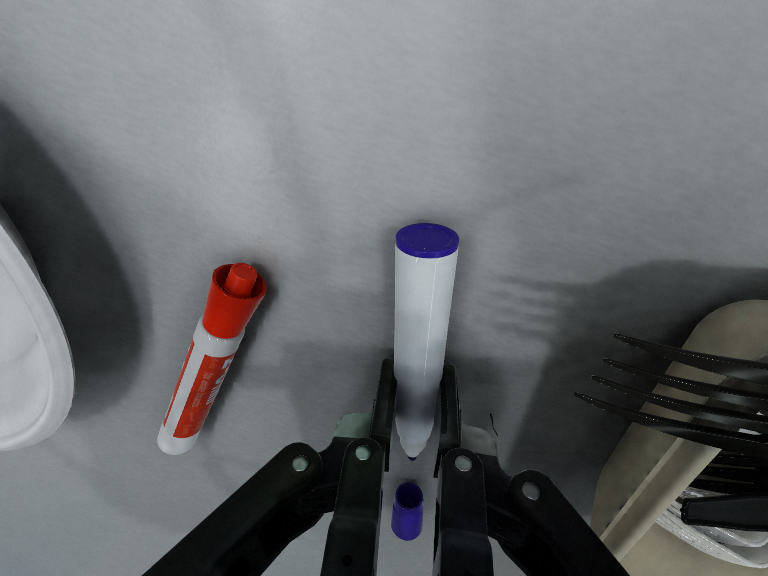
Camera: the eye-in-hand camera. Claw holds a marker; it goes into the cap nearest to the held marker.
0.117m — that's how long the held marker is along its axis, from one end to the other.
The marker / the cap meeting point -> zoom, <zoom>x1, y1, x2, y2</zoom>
<zoom>340, 410, 480, 550</zoom>
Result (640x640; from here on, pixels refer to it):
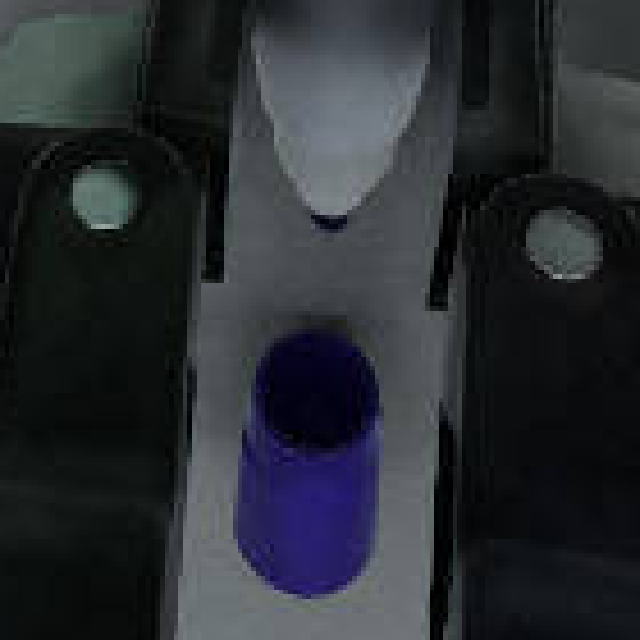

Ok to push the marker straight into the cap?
Yes. It's lined up and straight, so slide it straight in.
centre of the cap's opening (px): [316, 391]
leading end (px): [332, 220]
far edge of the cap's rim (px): [320, 337]
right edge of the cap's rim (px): [370, 399]
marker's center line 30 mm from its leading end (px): [345, 42]
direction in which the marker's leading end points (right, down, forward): [0.00, 0.82, 0.58]
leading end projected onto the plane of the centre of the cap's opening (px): [317, 390]
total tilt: 2 degrees
